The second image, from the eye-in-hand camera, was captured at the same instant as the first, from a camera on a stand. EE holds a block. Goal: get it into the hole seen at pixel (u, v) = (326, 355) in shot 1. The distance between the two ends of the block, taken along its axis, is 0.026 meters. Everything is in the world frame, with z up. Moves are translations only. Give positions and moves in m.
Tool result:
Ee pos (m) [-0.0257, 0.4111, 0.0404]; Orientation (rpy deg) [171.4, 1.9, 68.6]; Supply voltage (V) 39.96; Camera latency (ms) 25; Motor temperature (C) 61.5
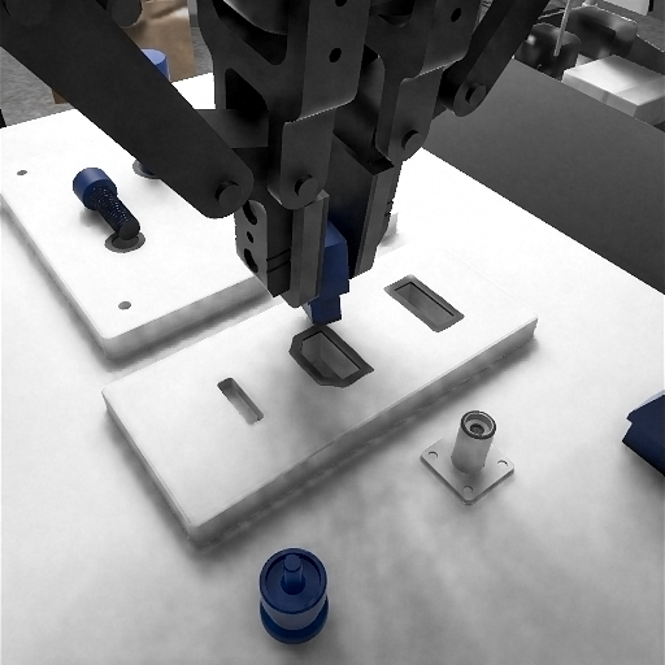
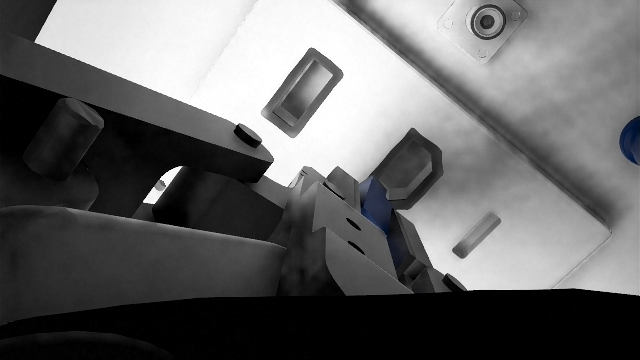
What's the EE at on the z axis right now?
0.0404
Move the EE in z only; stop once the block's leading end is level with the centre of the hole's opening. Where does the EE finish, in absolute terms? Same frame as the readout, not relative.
[-0.0257, 0.4111, 0.0347]
